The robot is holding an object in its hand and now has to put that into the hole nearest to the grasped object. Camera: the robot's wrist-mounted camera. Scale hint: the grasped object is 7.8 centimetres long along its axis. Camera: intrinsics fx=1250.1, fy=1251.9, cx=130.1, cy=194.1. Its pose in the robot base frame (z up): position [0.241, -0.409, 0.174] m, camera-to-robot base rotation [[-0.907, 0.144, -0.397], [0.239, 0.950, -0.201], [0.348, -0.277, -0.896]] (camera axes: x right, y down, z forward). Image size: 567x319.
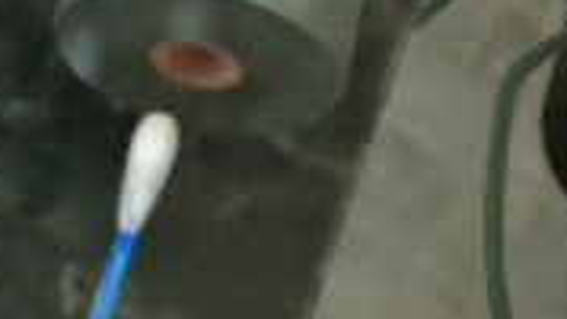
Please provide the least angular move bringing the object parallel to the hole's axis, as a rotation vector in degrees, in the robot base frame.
[8, -5, 0]
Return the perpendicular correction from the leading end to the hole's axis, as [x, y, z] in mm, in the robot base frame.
[-1.0, 0.6, 4.8]
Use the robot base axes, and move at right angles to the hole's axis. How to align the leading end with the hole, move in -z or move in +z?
+z
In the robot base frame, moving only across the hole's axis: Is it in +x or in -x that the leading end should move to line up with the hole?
-x
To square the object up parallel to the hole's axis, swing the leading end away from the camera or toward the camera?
Away
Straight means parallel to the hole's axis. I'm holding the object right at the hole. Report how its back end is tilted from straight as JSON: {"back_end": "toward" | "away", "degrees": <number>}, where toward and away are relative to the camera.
{"back_end": "away", "degrees": 9}
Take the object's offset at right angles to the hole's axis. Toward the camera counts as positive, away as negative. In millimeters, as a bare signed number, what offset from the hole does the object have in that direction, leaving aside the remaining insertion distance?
-4.3
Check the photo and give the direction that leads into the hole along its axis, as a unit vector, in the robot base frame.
[-0.49, -0.87, 0.00]
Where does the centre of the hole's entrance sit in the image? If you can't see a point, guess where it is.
[196, 65]
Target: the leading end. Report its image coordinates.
[163, 115]
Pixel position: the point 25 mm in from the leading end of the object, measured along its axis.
[107, 297]
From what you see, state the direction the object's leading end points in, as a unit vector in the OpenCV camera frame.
[0.29, -0.93, 0.22]
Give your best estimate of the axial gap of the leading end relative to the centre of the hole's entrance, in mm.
5.9 mm
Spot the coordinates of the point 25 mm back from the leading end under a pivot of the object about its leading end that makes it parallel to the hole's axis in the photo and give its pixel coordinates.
[118, 293]
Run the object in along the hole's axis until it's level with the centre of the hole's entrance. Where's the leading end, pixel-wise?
[173, 75]
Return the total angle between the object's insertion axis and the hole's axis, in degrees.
9°
